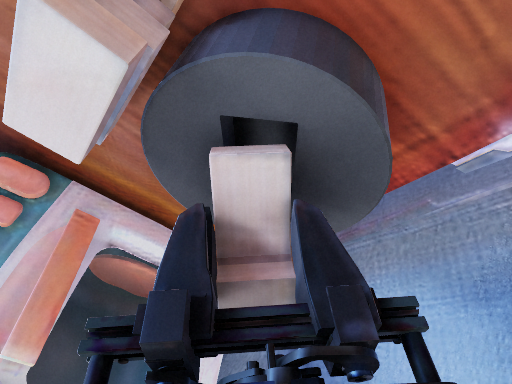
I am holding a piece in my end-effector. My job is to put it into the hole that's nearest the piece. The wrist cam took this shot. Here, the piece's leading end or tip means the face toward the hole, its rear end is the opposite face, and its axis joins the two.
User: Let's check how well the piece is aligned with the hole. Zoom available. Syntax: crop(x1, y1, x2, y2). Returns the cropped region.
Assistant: crop(70, 50, 350, 330)
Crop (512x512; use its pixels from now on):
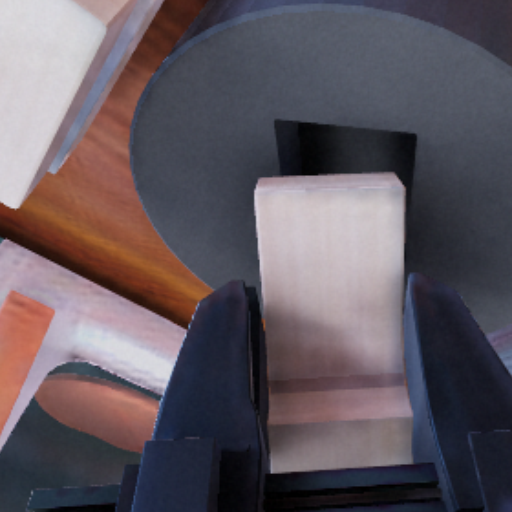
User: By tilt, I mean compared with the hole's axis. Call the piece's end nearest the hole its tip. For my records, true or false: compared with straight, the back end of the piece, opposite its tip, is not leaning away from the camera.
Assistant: True
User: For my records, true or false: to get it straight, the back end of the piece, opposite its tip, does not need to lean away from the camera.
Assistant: False
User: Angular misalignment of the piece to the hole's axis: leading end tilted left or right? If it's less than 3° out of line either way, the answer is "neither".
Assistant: Left
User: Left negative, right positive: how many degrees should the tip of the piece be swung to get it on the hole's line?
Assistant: 9°
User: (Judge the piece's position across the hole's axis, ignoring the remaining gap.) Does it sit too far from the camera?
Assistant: Yes.
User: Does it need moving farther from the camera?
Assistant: No.
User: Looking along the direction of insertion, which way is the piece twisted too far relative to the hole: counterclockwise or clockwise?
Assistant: counterclockwise
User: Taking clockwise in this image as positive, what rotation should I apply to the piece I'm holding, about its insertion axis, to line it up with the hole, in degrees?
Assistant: +2°
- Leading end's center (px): [331, 299]
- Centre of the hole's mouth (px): [346, 227]
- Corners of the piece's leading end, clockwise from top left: [258, 176], [395, 171], [393, 403], [276, 410]
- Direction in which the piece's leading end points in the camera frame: [-0.07, -0.36, 0.93]
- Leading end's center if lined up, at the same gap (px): [330, 286]
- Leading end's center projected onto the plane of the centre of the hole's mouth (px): [346, 241]
